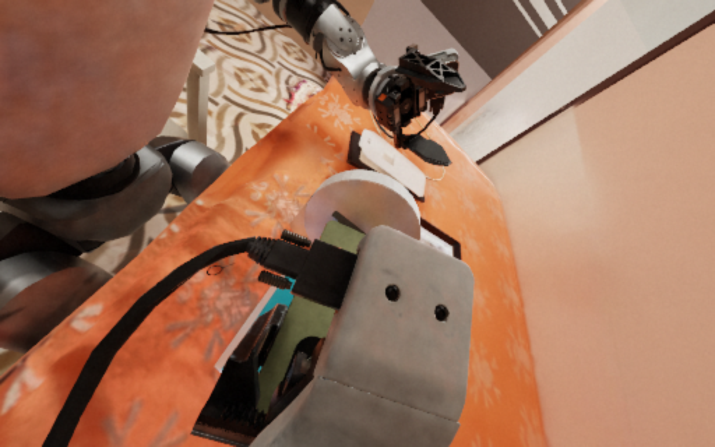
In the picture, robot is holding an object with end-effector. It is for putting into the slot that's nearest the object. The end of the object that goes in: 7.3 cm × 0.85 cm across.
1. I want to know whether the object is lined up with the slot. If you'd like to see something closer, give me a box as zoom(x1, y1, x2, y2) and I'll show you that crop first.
zoom(300, 150, 440, 290)
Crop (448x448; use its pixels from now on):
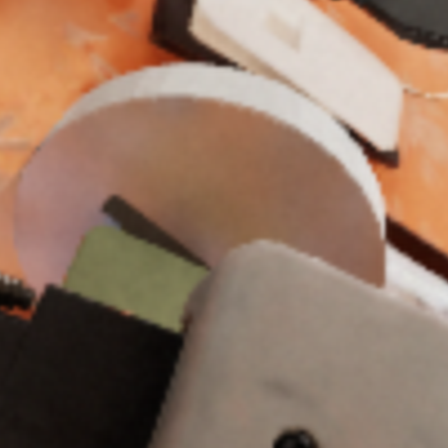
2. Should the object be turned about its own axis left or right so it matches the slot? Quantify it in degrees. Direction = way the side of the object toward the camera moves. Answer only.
15° right
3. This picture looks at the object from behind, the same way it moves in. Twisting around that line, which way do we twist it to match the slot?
Clockwise.
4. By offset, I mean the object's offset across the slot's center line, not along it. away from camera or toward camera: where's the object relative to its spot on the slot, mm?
toward camera, 3.9 mm
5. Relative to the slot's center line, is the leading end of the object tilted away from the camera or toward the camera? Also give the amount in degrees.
11° toward
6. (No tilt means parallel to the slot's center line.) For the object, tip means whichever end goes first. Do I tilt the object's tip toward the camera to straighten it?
No.
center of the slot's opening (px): (191, 265)
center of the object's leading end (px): (190, 268)
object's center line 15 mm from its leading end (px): (179, 303)
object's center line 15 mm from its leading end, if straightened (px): (181, 298)
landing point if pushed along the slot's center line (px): (193, 257)
